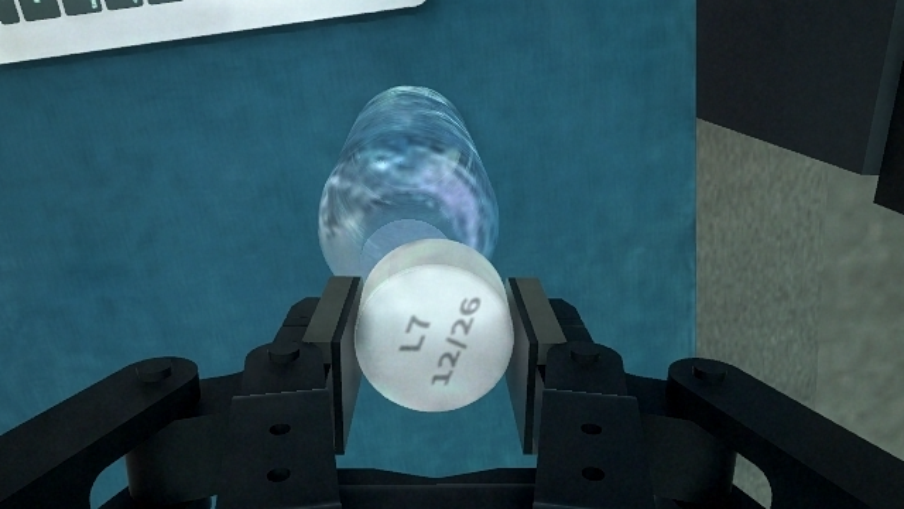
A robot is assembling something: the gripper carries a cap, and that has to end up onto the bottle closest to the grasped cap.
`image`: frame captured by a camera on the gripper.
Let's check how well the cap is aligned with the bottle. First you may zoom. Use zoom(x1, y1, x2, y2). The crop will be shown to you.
zoom(260, 140, 530, 410)
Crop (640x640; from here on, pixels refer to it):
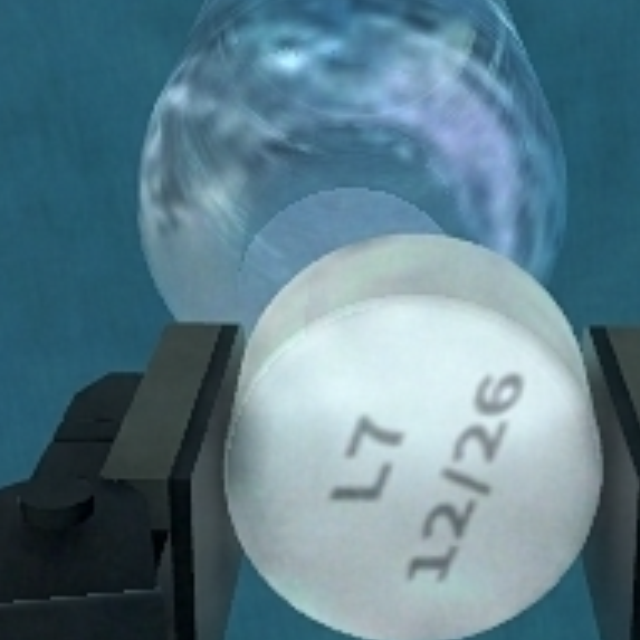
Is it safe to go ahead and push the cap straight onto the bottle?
No. Shift the cap 5.6 mm left and 2.5 mm farther from the camera. Then push it straight on.
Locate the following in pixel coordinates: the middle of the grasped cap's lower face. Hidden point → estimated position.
(413, 399)
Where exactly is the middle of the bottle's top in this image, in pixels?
(352, 299)
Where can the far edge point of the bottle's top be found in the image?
(358, 406)
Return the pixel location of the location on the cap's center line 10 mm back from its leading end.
(414, 442)
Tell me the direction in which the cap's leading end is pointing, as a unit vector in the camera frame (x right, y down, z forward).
[-0.04, -0.30, 0.95]
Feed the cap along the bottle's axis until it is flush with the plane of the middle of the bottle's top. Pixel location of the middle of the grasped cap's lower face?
(401, 275)
